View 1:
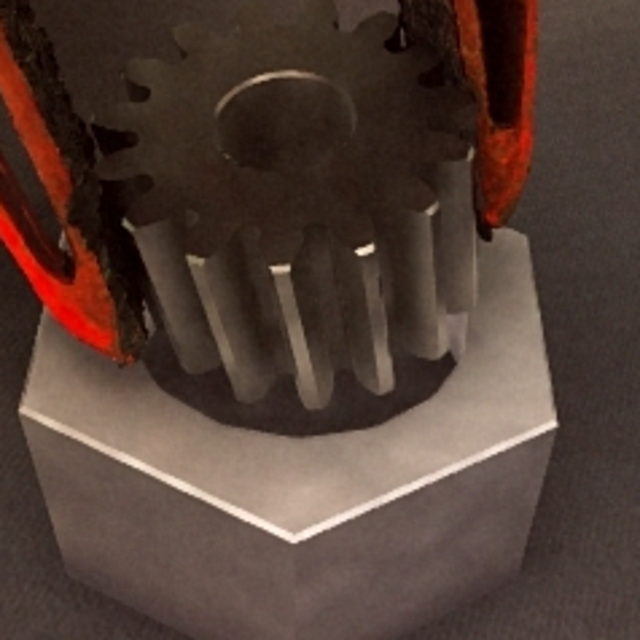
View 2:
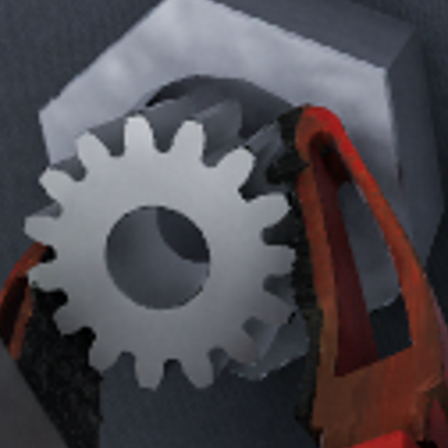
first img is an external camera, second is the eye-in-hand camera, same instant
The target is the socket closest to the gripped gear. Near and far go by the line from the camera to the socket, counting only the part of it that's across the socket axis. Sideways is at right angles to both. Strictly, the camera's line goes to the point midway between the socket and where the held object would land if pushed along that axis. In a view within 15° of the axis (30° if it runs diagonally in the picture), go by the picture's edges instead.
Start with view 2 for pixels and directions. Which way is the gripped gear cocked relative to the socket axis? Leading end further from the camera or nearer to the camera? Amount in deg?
further, 12°
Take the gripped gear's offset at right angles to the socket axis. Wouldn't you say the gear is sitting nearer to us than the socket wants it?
No
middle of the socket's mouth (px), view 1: (301, 310)
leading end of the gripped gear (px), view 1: (316, 275)
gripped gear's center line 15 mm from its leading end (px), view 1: (298, 189)
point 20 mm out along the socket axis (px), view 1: (301, 182)
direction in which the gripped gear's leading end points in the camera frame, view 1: [0.00, 0.49, 0.87]
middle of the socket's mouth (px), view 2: (218, 198)
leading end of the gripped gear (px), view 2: (200, 219)
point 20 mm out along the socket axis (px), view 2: (173, 245)
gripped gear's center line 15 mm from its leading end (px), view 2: (176, 240)
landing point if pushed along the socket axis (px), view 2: (210, 209)
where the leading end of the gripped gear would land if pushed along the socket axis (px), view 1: (316, 301)
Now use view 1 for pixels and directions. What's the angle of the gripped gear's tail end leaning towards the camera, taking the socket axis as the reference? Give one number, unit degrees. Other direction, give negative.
8
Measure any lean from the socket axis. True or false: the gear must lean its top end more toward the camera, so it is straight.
False
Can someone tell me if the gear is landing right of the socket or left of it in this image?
It's landing right of it.
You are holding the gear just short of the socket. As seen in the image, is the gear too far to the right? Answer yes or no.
Yes
